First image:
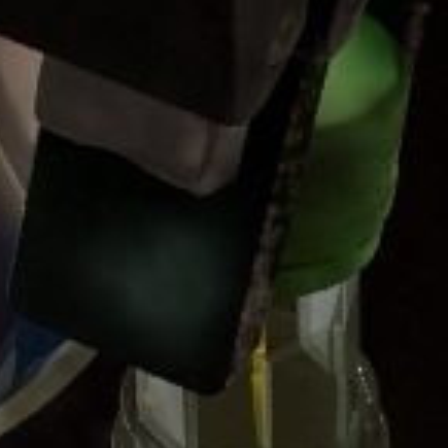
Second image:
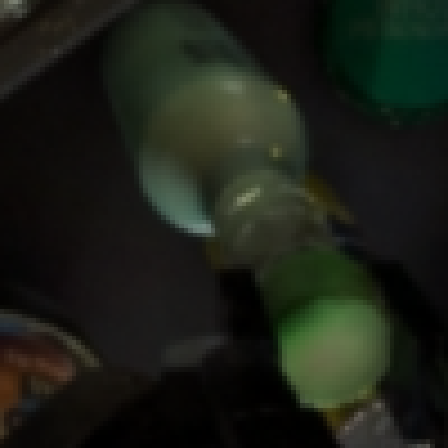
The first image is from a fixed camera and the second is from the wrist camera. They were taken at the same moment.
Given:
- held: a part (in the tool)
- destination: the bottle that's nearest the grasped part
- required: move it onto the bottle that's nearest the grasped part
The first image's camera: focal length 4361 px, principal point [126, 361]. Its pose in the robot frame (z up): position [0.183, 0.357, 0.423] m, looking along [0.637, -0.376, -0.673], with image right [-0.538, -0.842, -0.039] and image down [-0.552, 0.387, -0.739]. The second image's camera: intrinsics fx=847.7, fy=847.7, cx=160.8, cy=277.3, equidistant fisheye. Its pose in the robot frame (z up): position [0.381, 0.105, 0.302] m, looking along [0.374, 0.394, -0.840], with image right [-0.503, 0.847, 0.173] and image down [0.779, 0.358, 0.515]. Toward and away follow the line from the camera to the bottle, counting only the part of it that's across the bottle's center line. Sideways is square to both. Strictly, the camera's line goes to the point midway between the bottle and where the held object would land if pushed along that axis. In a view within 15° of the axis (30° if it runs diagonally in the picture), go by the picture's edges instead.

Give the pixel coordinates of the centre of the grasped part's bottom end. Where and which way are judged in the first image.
[241, 214]

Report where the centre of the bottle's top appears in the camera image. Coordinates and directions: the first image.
[246, 289]

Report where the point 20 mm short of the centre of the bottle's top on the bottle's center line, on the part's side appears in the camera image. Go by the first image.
[241, 117]

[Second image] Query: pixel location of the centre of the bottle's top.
[300, 282]

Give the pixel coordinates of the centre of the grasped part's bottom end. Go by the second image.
[311, 306]

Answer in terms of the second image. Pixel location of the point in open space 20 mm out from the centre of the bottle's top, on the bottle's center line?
[332, 337]

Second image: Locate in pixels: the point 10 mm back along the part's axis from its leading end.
[322, 331]

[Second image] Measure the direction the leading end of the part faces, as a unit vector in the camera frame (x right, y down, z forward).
[-0.04, -0.43, 0.90]

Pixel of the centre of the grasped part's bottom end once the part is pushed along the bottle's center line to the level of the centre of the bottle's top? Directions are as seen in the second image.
[298, 284]

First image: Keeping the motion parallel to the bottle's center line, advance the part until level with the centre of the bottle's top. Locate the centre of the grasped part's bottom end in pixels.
[243, 286]

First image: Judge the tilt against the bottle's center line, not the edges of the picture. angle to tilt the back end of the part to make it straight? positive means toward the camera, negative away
+4°

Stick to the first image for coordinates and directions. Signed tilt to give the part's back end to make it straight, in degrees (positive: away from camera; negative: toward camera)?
-4°

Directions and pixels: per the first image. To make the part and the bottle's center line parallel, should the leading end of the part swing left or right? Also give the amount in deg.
right, 9°

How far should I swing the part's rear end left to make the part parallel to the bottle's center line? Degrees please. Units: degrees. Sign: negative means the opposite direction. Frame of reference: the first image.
+9

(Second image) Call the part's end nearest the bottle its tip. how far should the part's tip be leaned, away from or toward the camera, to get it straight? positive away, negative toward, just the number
-9°

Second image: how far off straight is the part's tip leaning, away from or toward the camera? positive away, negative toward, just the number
+9°
